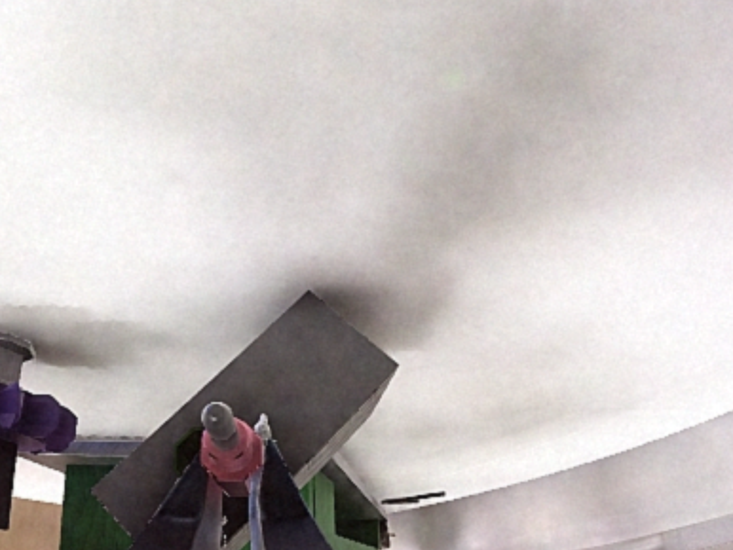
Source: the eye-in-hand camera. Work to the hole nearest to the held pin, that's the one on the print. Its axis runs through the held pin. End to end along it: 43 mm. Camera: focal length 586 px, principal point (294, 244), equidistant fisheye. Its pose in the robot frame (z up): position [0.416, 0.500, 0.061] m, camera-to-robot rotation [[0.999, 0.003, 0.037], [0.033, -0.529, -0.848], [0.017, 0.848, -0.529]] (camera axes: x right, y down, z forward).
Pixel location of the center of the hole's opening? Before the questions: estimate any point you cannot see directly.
(206, 458)
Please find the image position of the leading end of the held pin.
(240, 471)
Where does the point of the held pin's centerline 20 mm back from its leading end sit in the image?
(230, 450)
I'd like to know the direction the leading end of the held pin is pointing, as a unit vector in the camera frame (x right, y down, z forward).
[-0.01, 0.53, 0.85]
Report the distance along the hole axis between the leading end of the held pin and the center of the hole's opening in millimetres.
Unclear from nearly end-on: about 0 to 8 mm. A look from the side would settle it.
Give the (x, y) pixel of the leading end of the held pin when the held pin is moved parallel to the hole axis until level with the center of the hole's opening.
(240, 474)
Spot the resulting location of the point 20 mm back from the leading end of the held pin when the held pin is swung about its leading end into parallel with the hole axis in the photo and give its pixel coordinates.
(233, 451)
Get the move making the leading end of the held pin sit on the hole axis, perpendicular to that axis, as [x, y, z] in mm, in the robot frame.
[-7.0, 0.0, -3.1]
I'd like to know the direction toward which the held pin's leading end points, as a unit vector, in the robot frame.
[0.02, -1.00, 0.01]
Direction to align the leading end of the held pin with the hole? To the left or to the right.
left
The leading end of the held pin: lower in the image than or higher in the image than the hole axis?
lower
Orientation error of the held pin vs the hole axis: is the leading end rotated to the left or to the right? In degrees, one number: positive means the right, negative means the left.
1
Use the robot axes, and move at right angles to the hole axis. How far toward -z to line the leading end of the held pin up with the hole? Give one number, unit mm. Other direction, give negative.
3.1
